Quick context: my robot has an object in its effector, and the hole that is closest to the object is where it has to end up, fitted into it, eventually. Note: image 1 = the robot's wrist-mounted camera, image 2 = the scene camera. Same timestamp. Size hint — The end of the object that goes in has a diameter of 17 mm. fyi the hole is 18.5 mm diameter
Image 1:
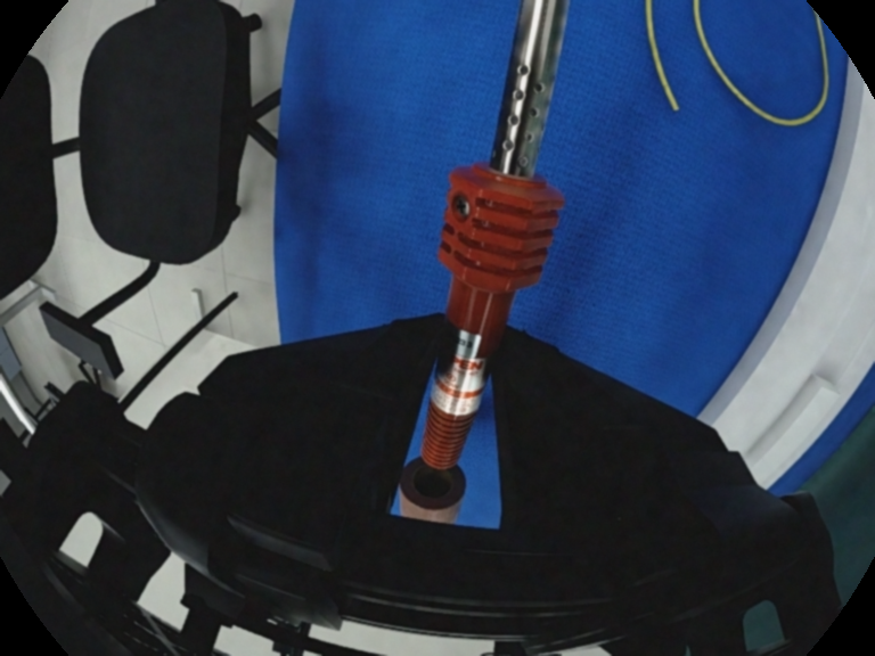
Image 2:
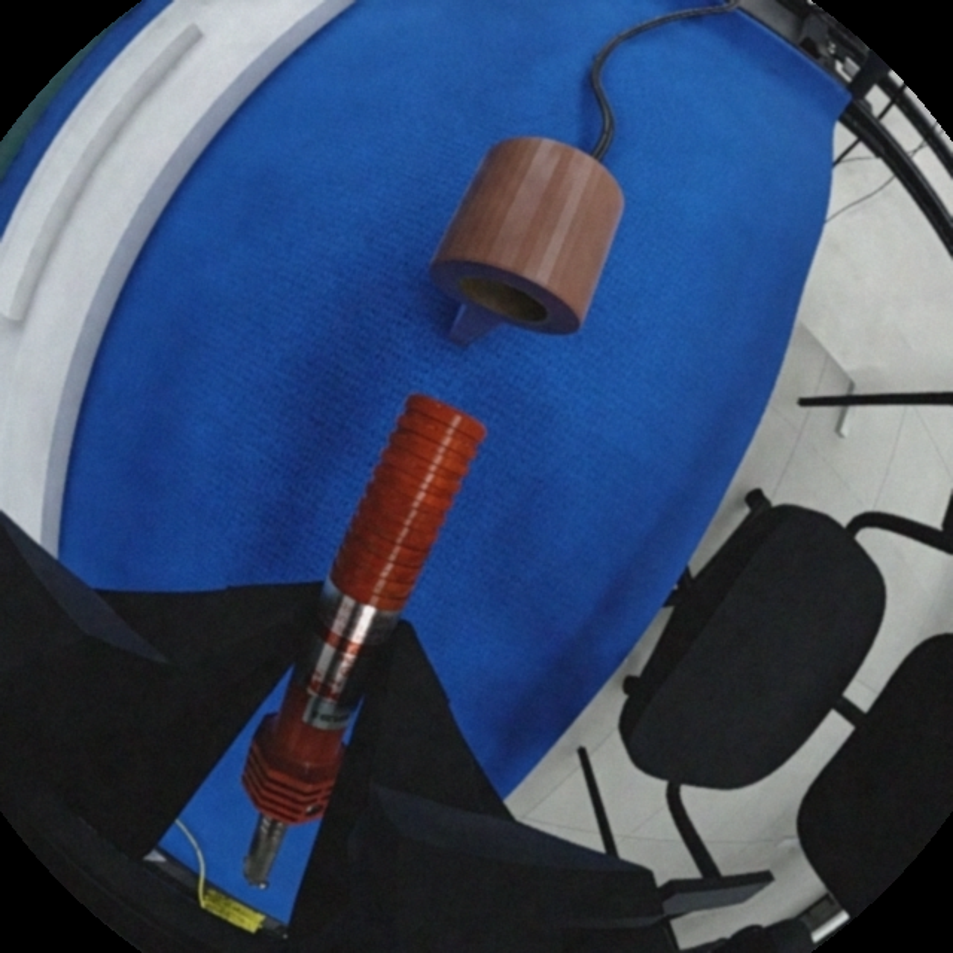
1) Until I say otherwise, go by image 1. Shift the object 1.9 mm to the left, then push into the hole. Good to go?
Not yet. Swing the object's back end 4° to the left and 5° away from the viewer, pivoting on its leading end. Then make that move, and slide it straight in.
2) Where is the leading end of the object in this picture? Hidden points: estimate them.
(440, 452)
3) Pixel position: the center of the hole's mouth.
(432, 480)
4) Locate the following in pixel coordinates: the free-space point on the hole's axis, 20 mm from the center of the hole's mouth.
(435, 457)
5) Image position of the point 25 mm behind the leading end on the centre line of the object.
(449, 418)
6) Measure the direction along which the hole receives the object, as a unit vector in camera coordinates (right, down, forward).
[-0.06, 0.83, 0.55]
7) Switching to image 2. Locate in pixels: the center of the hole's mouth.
(503, 300)
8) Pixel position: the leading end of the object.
(449, 410)
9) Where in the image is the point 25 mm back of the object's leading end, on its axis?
(394, 526)
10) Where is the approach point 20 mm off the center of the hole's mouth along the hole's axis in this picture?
(466, 393)
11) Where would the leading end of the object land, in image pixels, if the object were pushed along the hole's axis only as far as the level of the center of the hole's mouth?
(494, 297)
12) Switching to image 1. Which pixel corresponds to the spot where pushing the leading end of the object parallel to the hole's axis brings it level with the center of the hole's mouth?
(436, 481)
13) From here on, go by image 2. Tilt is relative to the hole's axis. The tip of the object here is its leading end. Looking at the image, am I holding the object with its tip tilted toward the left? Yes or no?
No
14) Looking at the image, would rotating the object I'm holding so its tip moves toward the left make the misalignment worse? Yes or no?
No
